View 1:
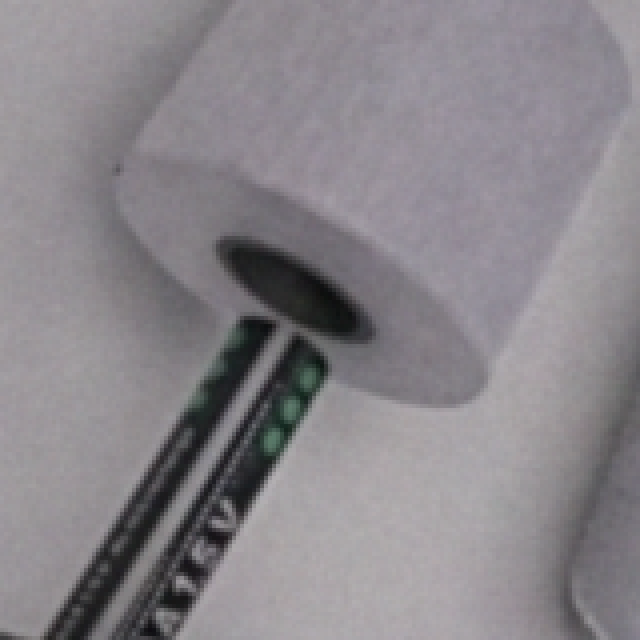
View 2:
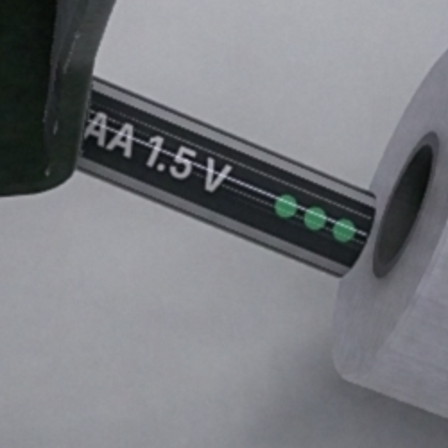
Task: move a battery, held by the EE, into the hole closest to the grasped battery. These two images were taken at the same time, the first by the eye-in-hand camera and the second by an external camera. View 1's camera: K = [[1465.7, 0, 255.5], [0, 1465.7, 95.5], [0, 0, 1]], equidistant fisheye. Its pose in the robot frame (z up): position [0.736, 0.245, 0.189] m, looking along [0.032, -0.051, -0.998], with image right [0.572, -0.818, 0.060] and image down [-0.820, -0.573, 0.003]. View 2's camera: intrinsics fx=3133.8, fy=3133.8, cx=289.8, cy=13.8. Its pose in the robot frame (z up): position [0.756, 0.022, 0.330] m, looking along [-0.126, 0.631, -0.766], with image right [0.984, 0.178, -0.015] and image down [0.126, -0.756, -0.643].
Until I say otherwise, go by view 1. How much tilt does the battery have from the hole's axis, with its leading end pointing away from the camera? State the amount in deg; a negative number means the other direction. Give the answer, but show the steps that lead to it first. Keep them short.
If it were straight, the battery would be seen about 73° from end-on
It's seen about 70° from end-on
Its tail end leans 73 - 70 = 3° nearer to the camera, so its leading end points further from the camera
So: 3

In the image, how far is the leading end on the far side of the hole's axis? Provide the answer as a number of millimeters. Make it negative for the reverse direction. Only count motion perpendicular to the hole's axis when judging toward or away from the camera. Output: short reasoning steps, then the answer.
View 1: leading end at (286, 342), hole at (293, 291)
View 2: leading end at (359, 237), hole at (405, 204)
Let g be the gap along the axis, d the offset away from view 1's camera, and s the offset to the right in view 1
s ≈ 1.9 mm
In view 1 it looks 4.5 mm out along the axis: 0.95 g + 0.32 d = 4.5
In view 2 it looks 5.2 mm across the axis (down is positive): 0.73 d + 0.69 s = 5.2
Solving: g = 2.9 mm, d = 5.3 mm
So: 5.3

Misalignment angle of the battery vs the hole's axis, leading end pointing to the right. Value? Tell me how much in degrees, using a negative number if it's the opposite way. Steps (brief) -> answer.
Leading end at (286, 342)
30 mm back along its center line: (126, 608)
If it were straight, that would be at (120, 607)
The difference has a component of 4.9 px to the right
At about 11.07 px/mm, that's 4.9 / 11.07 = 0.4 mm
Its tail end leans asin(0.4 / 30) = 1° that way, so its leading end points to the left
So: -1
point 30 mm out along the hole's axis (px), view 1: (123, 564)
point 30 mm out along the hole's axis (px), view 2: (152, 106)
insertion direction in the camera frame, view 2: [0.91, 0.36, 0.18]
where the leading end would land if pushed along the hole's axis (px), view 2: (383, 246)
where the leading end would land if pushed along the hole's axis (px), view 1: (301, 316)

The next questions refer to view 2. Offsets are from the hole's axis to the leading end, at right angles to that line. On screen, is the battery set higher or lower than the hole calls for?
lower
